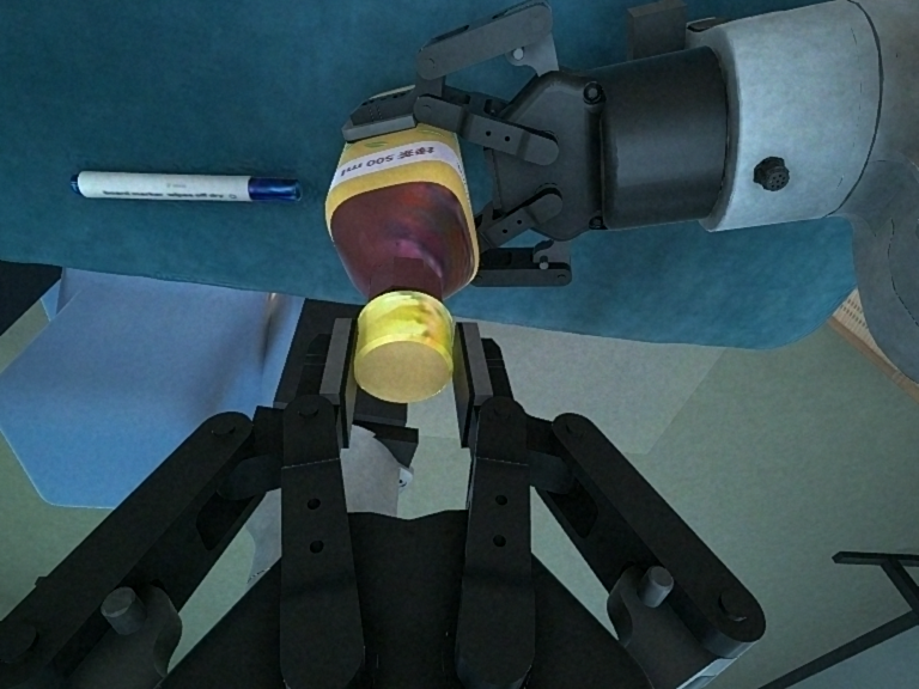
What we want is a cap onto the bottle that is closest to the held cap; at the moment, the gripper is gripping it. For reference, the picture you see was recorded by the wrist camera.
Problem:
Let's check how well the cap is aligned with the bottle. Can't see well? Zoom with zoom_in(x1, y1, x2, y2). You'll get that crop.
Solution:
zoom_in(320, 260, 460, 400)
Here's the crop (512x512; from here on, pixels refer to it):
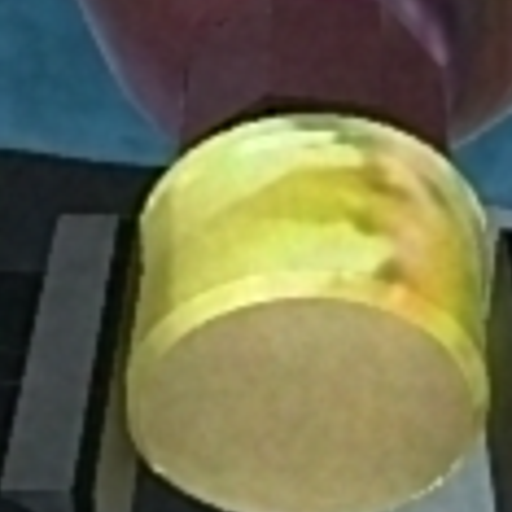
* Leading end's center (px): (314, 252)
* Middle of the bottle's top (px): (311, 211)
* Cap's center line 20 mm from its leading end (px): (313, 396)
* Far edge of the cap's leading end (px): (310, 379)
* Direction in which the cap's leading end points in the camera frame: [-0.08, -0.65, 0.75]
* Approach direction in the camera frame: [-0.07, -0.65, 0.76]
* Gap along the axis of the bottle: 4.3 mm
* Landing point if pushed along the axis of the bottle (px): (315, 224)
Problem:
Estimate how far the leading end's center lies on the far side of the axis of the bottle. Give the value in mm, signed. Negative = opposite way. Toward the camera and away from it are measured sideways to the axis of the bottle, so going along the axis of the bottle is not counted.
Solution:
1.6
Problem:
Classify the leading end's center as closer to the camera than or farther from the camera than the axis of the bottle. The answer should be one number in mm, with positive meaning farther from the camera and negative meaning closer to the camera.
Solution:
1.6
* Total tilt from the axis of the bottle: 1°
